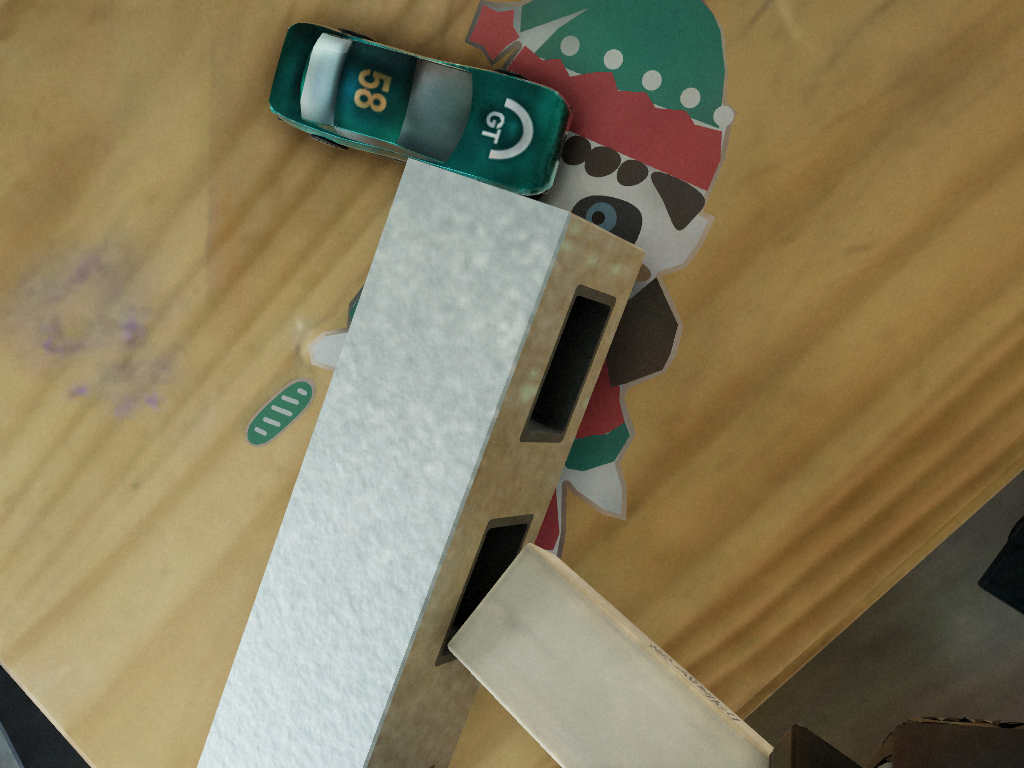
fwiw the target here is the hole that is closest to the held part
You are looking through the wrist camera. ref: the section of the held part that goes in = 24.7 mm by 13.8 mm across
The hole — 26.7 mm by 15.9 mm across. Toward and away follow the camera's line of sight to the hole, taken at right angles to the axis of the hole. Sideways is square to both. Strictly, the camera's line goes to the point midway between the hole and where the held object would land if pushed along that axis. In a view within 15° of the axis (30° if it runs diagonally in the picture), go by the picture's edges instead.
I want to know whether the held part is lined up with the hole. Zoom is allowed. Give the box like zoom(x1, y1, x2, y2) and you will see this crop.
zoom(410, 338, 840, 768)
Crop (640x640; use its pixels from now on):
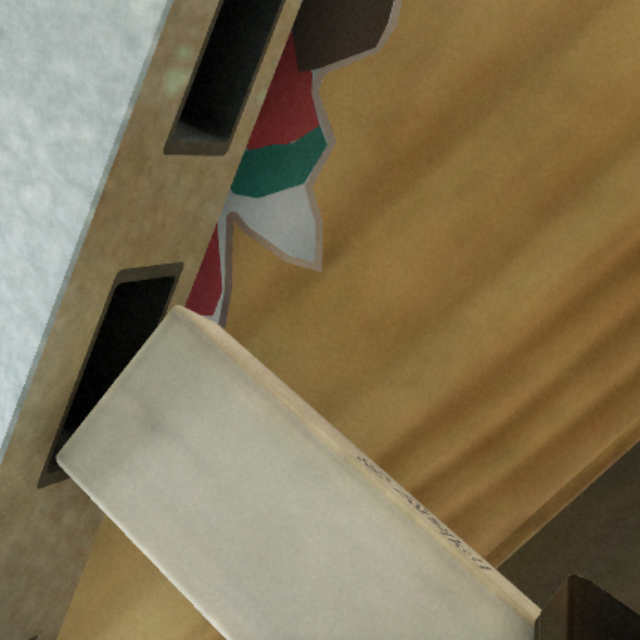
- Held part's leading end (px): (135, 387)
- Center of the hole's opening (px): (112, 372)
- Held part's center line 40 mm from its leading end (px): (373, 614)
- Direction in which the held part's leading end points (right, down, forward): [-0.67, -0.52, 0.52]
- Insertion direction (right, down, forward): [-0.80, -0.36, 0.47]
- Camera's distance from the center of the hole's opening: 18.9 cm
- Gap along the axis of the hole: 5 mm
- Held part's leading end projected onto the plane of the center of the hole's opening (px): (104, 369)
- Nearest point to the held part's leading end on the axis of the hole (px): (143, 390)

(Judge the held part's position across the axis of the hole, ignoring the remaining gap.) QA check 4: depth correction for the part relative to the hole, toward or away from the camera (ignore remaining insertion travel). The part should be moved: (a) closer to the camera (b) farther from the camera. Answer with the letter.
b

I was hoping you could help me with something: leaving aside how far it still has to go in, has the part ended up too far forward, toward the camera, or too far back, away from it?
forward

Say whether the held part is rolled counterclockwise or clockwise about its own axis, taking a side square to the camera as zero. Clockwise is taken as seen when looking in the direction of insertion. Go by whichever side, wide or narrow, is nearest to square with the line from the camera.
Counterclockwise

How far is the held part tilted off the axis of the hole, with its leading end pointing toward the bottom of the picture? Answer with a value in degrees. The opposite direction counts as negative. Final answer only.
-12.0

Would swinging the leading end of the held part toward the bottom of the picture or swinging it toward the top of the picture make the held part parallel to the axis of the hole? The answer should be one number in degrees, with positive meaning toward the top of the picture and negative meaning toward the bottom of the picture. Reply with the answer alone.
-12.0

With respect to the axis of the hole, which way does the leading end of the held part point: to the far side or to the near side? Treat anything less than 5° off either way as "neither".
neither

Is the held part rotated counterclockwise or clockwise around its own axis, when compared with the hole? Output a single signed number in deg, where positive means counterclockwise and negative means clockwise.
-16.1
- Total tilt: 12.1°
